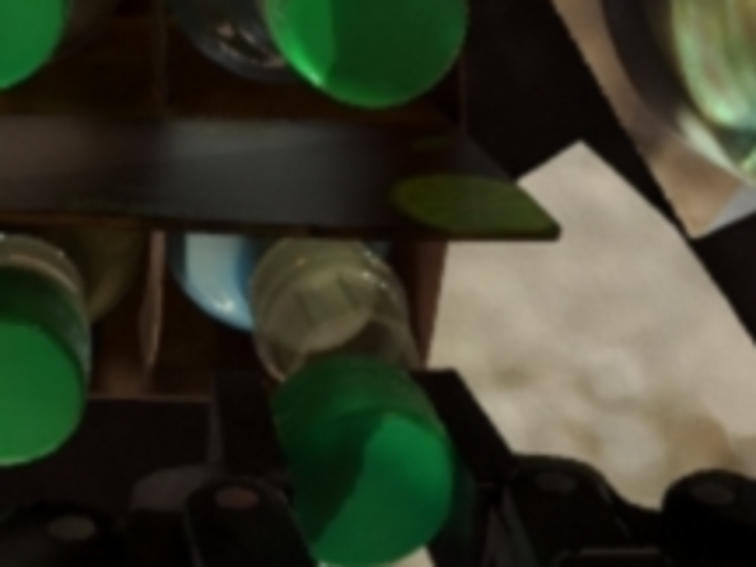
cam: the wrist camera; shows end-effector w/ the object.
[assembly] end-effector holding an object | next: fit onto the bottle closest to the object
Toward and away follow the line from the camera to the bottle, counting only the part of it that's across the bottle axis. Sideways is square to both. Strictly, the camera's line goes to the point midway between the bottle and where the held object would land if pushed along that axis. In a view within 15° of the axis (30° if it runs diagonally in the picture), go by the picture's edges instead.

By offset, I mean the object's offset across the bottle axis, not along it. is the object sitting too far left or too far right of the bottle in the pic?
too far left
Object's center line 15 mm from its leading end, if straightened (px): [367, 489]
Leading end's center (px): [343, 433]
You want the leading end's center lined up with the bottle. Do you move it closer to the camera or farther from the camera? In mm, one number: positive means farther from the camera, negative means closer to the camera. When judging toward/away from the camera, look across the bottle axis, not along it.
-3.6
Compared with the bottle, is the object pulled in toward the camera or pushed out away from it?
Pushed out
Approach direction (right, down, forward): [-0.07, -0.28, 0.96]
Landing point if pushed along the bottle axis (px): [331, 405]
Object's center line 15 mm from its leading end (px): [363, 481]
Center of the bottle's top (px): [356, 371]
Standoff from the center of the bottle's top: 8.7 mm
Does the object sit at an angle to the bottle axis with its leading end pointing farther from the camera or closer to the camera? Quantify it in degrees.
Farther, 5 degrees
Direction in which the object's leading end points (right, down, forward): [-0.02, -0.21, 0.98]
